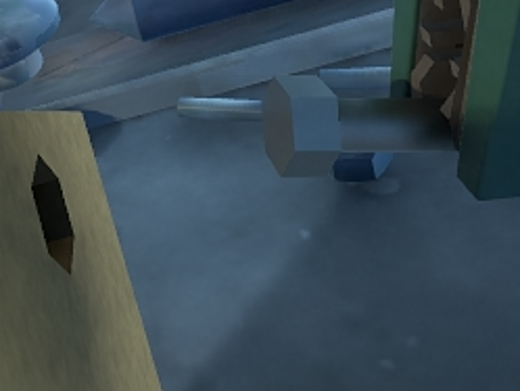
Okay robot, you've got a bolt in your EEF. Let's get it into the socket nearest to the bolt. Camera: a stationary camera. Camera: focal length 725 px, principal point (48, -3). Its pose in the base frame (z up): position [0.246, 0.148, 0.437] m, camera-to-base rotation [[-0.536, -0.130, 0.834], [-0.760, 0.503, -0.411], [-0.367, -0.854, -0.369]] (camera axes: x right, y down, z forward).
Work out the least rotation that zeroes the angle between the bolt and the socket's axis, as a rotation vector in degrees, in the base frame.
[-17, 14, -5]
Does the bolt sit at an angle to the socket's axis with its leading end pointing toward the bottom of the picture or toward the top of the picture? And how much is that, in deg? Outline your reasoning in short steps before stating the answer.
Leading end at (277, 125)
10 mm back along its center line: (364, 124)
If it were straight, that would be at (367, 100)
The difference has a component of 23.3 px toward the bottom of the picture
At about 9.4 px/mm, that's 23.3 / 9.4 = 2.5 mm
Its tail end leans asin(2.5 / 10) = 14° that way, so its leading end points toward the top of the picture
Answer: Up, 14°
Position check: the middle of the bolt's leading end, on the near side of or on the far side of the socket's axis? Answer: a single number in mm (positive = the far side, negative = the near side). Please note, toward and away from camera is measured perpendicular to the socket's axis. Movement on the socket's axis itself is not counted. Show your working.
Leading end at (277, 125), socket at (54, 213)
Gap along the axis ≈ 25.7 mm
Pushed straight in, it lands at (62, 186)
Its miss has a component of 15.3 px to the far side
Scale that way ≈ 2.29 px/mm
Offset = 15.3 / 2.29 = 6.7 mm
Answer: 6.7
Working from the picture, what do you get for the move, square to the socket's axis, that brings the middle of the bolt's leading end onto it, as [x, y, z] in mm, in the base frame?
[-5.4, 4.3, 2.0]
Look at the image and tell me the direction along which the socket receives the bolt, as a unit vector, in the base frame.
[0.62, 0.78, 0.00]
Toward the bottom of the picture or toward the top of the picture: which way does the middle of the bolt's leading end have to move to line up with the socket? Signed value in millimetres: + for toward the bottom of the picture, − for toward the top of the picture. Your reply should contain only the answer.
2.6
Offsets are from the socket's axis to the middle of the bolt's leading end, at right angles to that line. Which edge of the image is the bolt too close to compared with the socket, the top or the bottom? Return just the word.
top
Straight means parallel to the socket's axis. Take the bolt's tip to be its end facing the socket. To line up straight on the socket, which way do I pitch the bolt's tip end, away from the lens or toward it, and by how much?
Away from the lens, 18°
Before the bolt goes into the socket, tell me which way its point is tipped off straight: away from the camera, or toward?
Toward
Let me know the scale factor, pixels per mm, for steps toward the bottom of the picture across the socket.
9.5
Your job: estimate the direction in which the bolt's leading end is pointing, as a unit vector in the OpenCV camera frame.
[-1.00, 0.00, -0.04]
